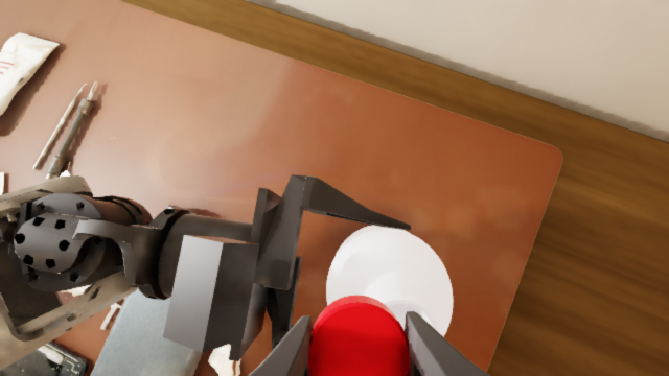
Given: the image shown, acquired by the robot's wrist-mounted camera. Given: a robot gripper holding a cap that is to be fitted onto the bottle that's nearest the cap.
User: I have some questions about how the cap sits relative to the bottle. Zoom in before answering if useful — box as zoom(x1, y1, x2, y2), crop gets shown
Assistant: zoom(250, 146, 480, 376)
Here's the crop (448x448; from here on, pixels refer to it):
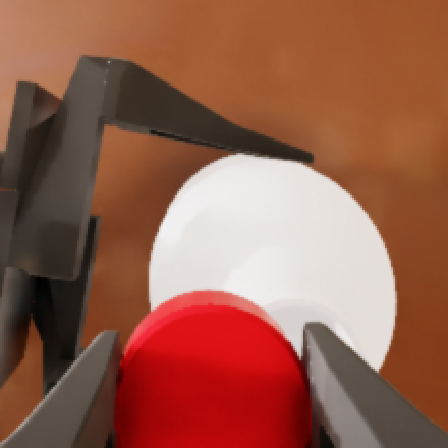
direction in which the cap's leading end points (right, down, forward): [0.03, 0.17, 0.98]
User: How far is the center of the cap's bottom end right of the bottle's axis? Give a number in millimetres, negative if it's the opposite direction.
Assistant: -15
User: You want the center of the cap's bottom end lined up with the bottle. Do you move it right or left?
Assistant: right
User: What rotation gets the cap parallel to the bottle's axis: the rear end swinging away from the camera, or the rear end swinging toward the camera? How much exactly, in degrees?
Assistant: away, 1.6°
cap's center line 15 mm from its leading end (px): (212, 411)
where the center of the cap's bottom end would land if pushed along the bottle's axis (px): (210, 373)
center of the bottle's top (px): (296, 370)
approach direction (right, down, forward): [0.10, 0.14, 0.99]
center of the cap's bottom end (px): (209, 383)
